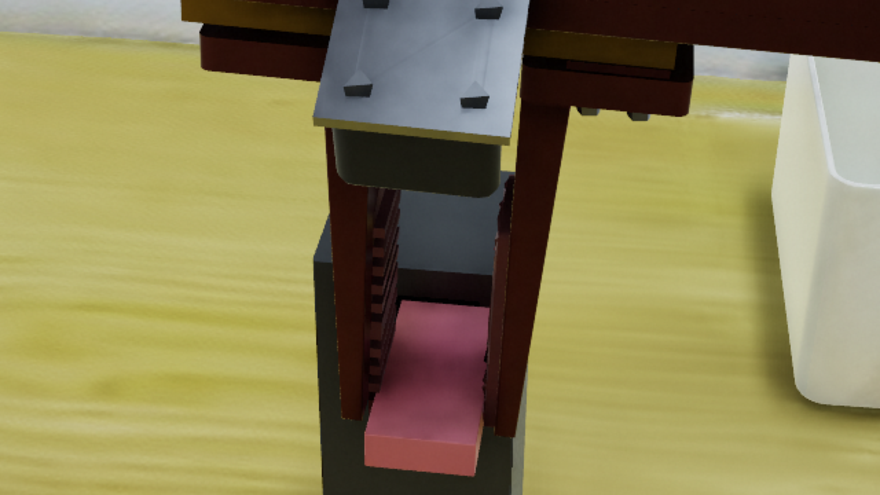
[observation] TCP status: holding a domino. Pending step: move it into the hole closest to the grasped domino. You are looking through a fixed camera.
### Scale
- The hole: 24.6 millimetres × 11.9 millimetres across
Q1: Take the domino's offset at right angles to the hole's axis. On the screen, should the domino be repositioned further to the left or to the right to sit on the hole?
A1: It should be repositioned further to the left.
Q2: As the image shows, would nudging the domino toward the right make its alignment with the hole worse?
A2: Yes
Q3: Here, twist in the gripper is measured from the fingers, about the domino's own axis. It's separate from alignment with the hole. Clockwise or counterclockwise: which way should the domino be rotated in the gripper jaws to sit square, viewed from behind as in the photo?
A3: Clockwise
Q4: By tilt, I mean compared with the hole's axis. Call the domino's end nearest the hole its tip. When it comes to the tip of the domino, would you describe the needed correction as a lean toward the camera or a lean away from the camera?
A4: Toward
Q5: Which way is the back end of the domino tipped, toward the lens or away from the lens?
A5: Toward the lens
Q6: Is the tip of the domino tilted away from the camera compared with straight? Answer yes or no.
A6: yes
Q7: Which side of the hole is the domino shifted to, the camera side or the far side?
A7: The camera side, 2.7 mm.
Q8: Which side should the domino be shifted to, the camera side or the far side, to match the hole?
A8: The far side, 2.7 mm.
